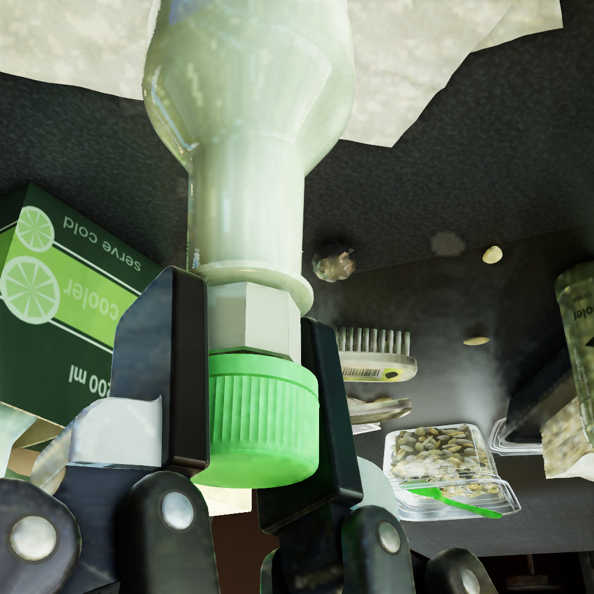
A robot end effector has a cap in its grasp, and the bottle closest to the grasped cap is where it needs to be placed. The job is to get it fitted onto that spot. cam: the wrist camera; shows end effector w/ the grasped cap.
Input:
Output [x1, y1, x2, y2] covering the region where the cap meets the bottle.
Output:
[150, 300, 410, 560]
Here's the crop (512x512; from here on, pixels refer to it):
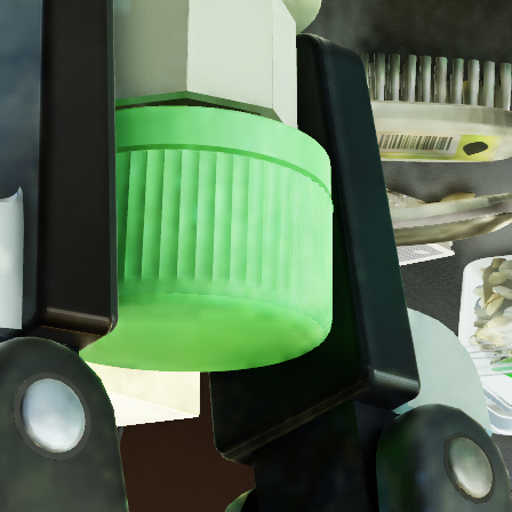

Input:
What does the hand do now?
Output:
It's lined up and straight, so slide it straight on.
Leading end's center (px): (184, 163)
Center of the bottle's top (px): (181, 138)
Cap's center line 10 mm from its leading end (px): (179, 273)
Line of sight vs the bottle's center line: 68 degrees
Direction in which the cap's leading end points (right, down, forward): [0.00, -0.88, 0.48]
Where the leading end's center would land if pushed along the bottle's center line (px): (185, 141)
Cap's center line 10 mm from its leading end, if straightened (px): (180, 273)
